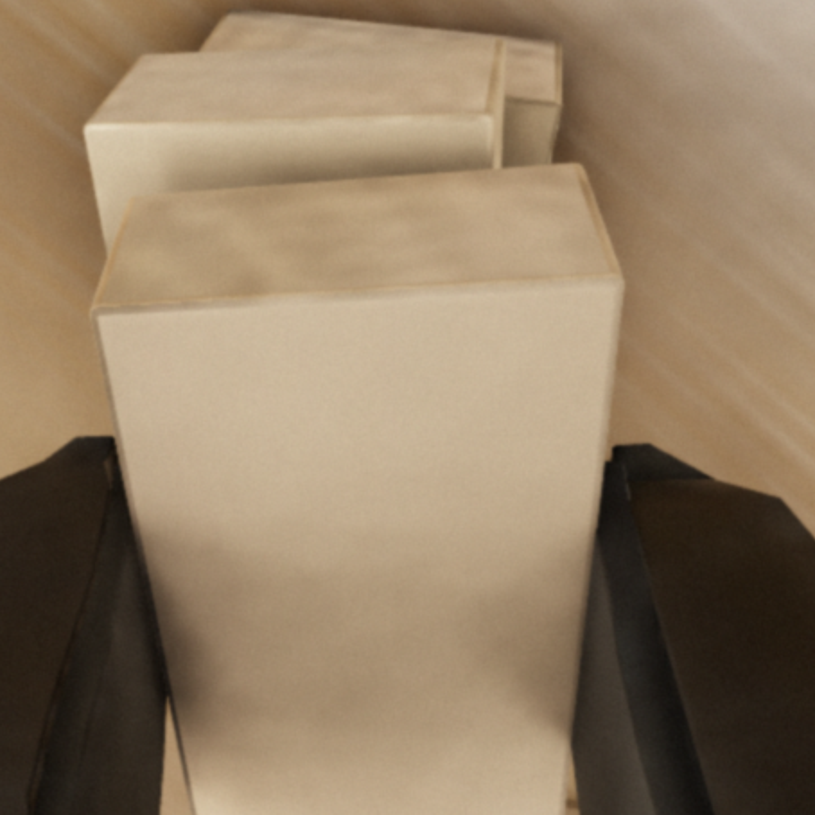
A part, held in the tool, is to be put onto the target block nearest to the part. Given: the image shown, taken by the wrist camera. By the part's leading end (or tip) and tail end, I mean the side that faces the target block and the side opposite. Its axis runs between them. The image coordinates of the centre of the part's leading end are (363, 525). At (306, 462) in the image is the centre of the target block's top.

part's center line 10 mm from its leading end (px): (363, 612)
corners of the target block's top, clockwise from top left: (76, 123), (497, 109), (478, 716), (185, 683)
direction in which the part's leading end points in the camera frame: [0.12, -0.61, 0.78]
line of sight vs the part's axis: 41°
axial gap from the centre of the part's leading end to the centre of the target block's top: 5.5 mm
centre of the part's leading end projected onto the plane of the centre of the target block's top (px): (372, 482)

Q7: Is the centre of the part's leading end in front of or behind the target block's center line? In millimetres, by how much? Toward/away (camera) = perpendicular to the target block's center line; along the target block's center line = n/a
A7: 0.4 mm behind

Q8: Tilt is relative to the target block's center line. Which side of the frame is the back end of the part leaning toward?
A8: Right

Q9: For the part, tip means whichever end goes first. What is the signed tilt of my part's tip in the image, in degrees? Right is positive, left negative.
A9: -8°

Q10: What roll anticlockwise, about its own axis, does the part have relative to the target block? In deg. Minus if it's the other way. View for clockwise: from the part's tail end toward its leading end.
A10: 0

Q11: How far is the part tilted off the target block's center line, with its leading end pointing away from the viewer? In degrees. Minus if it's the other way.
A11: 2

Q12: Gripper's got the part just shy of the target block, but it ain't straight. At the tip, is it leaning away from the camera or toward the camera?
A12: Away

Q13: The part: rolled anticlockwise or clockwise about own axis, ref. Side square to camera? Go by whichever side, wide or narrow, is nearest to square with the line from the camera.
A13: anticlockwise
